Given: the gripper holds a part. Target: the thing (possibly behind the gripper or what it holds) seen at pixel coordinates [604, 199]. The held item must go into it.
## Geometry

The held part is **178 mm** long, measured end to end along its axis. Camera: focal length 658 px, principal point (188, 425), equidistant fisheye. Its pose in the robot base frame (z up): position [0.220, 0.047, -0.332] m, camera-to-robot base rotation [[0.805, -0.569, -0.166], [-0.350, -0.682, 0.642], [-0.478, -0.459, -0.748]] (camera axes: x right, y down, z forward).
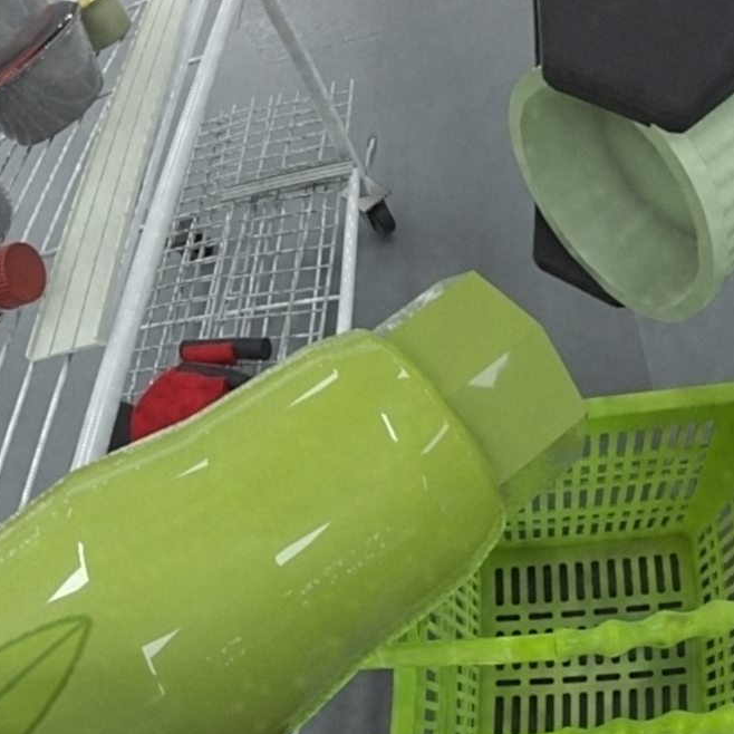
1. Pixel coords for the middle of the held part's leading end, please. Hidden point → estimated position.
(512, 365)
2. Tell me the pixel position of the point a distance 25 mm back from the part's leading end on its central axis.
(344, 494)
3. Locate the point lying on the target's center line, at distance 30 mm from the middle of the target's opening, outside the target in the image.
(400, 347)
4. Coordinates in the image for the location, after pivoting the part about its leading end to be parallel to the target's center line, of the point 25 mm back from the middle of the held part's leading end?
(340, 488)
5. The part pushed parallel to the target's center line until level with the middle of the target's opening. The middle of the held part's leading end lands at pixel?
(621, 281)
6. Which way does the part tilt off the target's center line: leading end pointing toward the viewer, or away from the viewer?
Away
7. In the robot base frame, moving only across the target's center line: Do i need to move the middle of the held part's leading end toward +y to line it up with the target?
Yes
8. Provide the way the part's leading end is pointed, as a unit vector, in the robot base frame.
[1.00, 0.06, -0.05]
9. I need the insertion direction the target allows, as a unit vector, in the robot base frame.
[1.00, -0.01, 0.00]
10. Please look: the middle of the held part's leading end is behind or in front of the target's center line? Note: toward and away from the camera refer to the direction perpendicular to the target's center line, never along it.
Behind
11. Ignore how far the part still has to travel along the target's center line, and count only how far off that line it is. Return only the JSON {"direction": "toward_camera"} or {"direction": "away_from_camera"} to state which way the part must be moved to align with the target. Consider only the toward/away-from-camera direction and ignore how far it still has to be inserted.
{"direction": "toward_camera"}
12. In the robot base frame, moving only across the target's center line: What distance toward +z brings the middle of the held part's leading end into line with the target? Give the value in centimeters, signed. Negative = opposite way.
1.21
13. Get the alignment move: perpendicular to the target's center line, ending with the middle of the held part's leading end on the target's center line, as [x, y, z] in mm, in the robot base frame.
[0.0, 2.8, 12.1]
